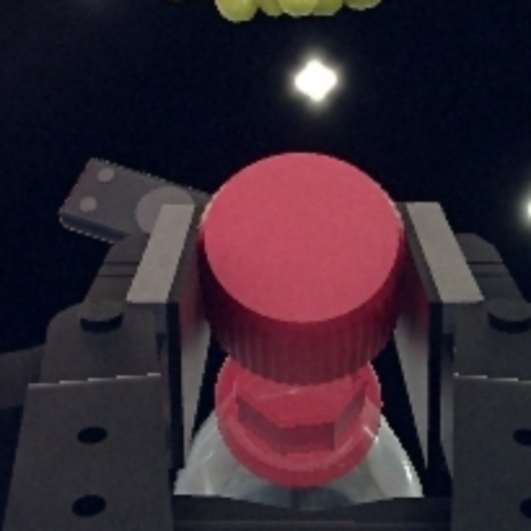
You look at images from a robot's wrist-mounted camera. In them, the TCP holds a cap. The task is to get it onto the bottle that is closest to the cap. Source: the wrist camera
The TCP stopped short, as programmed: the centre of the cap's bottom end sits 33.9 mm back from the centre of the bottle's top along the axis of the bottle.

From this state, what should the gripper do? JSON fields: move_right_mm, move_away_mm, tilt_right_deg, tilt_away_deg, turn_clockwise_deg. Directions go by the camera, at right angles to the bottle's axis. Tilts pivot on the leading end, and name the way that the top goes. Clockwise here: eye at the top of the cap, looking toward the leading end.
{"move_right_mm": -0.4, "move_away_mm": 4.6, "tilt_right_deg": 1, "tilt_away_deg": 1, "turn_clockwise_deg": 0}
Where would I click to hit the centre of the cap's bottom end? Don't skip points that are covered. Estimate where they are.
(301, 288)
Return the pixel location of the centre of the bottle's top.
(298, 360)
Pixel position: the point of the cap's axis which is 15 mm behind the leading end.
(300, 235)
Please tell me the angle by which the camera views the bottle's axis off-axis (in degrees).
25.3°
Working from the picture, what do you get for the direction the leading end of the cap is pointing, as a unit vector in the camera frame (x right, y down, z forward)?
[0.04, 0.69, 0.72]
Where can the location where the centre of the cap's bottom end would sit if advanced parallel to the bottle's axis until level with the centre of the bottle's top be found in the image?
(300, 384)
